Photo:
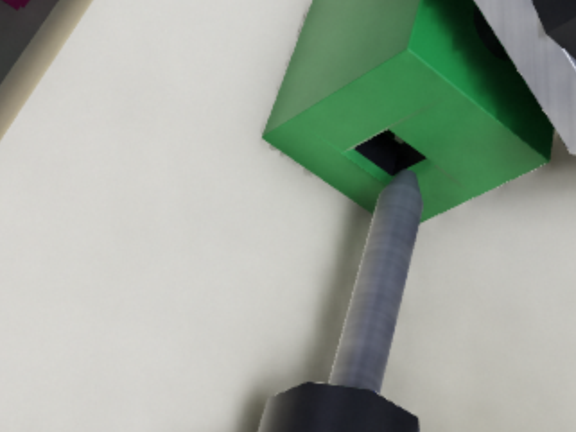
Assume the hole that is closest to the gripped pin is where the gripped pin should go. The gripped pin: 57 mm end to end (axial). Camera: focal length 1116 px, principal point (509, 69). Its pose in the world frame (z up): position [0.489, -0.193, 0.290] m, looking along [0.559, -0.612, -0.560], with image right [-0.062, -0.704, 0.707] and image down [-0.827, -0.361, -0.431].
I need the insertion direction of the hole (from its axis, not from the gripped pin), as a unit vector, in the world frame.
[0.96, -0.26, 0.02]
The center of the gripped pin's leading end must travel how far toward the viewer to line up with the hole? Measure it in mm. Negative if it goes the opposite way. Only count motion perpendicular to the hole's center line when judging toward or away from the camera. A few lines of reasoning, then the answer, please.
Leading end at (408, 173), hole at (388, 157)
Gap along the axis ≈ 2.7 mm
Pushed straight in, it lands at (412, 154)
Its miss has a component of 8.4 px toward the viewer
Scale that way ≈ 5.46 px/mm
Offset = 8.4 / 5.46 = 1.5 mm
=> -1.5
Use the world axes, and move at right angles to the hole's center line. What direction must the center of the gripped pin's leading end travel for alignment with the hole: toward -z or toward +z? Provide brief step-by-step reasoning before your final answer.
Move to the right ≈ -2.5 mm, along [-0.23, -0.82, 0.53]
Move away from the viewer ≈ 1.5 mm, along [-0.12, -0.51, -0.85]
z: -2.5 × 0.53 + 1.5 × -0.85 = -2.6 mm
=> -z
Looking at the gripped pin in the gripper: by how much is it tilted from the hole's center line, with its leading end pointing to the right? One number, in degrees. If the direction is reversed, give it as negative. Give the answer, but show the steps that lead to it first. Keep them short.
Leading end at (408, 173)
20 mm back along its center line: (368, 331)
If it were straight, that would be at (367, 330)
The difference has a component of 1.6 px to the right
At about 10.16 px/mm, that's 1.6 / 10.16 = 0.2 mm
Its back end leans asin(0.2 / 20) = 1° that way, so its leading end points to the left
=> -1
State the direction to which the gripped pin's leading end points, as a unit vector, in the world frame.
[0.97, -0.25, 0.02]
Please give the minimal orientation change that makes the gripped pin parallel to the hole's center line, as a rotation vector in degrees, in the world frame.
[0, 0, -1]
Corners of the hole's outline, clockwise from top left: (350, 153), (386, 131), (427, 161), (391, 181)
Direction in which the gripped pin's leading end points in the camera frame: [0.13, -0.72, 0.68]
